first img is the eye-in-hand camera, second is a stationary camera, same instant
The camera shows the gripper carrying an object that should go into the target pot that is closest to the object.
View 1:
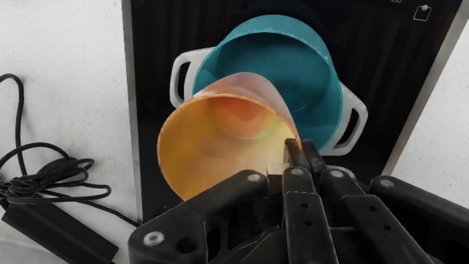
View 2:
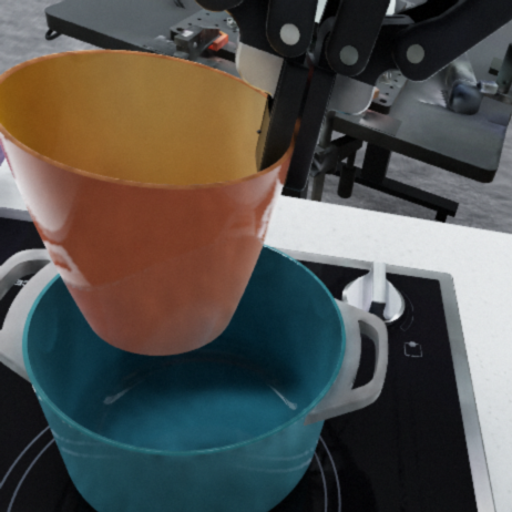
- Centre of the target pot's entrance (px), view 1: (264, 107)
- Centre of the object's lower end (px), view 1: (246, 103)
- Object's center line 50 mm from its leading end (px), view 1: (236, 137)
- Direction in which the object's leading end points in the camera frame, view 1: [0.16, -0.48, 0.86]
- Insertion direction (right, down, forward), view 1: [0.18, -0.50, 0.84]
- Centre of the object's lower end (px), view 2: (162, 307)
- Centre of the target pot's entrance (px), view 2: (199, 323)
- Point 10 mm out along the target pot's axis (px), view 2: (198, 305)
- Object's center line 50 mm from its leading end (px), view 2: (158, 195)
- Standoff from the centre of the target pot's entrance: 4.3 mm
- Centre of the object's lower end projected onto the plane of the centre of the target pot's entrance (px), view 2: (163, 315)
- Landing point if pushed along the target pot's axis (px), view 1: (247, 101)
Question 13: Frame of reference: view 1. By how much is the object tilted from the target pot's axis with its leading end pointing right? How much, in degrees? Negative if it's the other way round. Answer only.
-1
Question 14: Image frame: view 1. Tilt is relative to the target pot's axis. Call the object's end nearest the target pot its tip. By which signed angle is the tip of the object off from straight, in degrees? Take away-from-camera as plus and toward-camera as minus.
+2°
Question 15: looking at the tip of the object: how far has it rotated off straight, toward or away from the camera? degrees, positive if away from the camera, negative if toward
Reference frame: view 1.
+2°
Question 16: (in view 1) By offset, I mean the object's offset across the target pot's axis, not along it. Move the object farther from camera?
Yes
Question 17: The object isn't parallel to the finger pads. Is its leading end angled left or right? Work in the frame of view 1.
Right
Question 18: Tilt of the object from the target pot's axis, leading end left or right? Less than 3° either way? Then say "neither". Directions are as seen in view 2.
neither
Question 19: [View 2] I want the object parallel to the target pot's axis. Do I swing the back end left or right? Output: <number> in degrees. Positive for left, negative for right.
1
